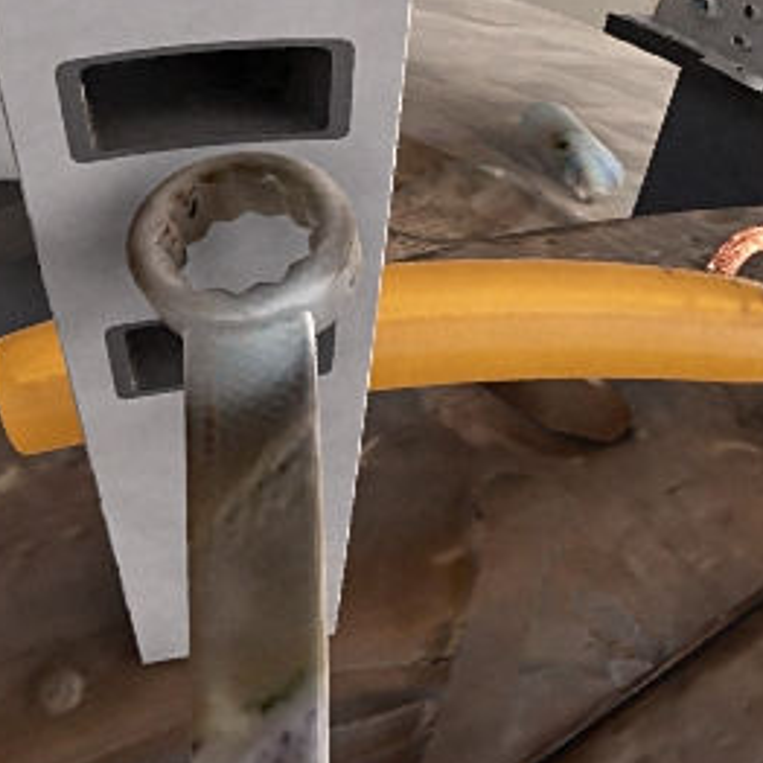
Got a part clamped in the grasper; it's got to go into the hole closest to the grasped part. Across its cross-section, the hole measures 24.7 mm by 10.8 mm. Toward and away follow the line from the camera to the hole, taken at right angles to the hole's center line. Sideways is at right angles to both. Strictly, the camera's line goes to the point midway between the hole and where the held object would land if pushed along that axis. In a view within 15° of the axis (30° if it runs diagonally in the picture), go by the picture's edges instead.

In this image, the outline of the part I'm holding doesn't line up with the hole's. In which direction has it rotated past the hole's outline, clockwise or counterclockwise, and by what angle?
Counterclockwise, 15°.
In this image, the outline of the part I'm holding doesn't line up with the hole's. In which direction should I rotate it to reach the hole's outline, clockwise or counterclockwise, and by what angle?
Clockwise, 15°.
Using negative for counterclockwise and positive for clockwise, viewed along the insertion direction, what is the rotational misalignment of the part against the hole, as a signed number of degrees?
-15°
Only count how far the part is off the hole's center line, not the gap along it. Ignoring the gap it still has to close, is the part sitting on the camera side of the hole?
No
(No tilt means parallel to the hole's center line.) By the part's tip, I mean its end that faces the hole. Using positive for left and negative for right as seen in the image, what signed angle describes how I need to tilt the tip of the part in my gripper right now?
18°
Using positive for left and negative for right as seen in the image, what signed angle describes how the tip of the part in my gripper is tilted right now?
-18°
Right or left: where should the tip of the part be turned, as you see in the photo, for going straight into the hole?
left
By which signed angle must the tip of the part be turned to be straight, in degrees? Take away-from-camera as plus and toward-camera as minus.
+23°
